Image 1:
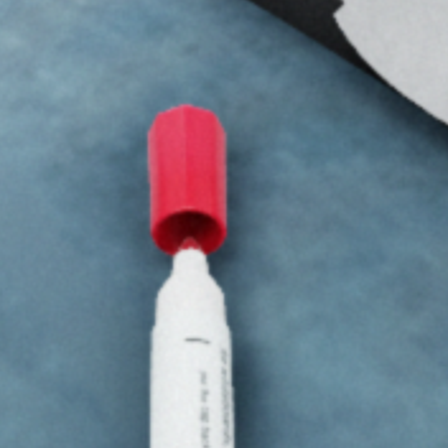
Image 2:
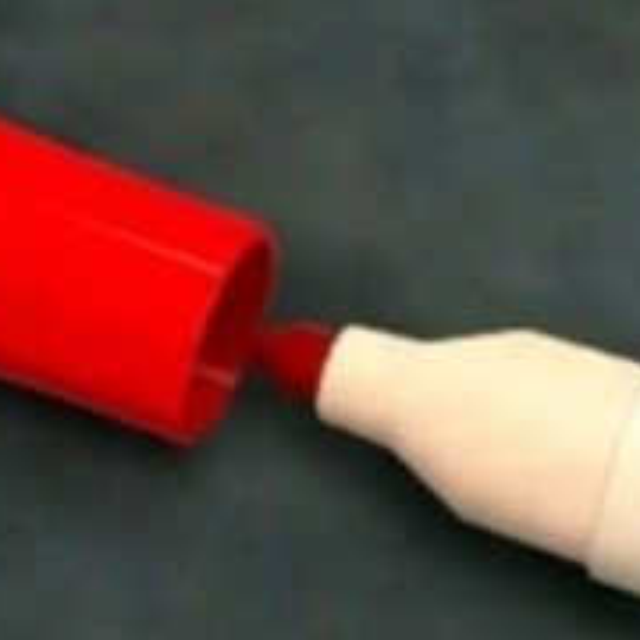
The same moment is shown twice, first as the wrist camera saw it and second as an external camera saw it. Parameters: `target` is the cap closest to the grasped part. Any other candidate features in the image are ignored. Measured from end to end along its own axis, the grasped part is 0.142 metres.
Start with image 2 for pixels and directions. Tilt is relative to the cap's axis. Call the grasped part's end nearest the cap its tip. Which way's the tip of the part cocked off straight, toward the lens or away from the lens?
Away

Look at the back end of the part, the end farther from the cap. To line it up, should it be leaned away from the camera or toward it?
Away

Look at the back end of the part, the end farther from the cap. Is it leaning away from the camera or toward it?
Toward it

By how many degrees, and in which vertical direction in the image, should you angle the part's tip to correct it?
2° up
